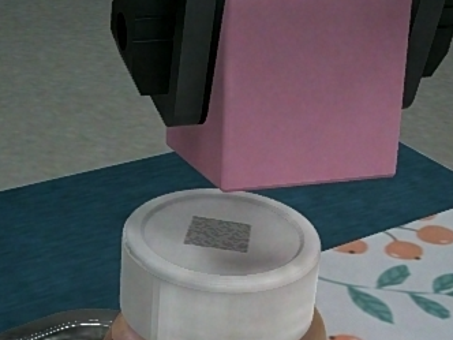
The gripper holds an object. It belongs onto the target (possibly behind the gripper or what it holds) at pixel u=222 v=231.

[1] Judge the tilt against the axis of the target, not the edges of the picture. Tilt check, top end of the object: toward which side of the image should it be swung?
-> Right
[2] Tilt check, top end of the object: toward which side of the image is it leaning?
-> Left
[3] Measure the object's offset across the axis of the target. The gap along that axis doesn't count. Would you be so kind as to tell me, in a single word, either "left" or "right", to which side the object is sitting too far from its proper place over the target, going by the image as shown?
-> right
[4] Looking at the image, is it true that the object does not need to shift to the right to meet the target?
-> Yes
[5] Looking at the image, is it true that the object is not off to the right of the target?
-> No
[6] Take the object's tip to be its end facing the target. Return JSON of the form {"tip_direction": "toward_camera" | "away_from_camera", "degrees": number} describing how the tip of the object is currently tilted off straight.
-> {"tip_direction": "toward_camera", "degrees": 9}
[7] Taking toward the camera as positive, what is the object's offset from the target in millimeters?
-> 3 mm
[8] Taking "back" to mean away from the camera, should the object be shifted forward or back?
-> back
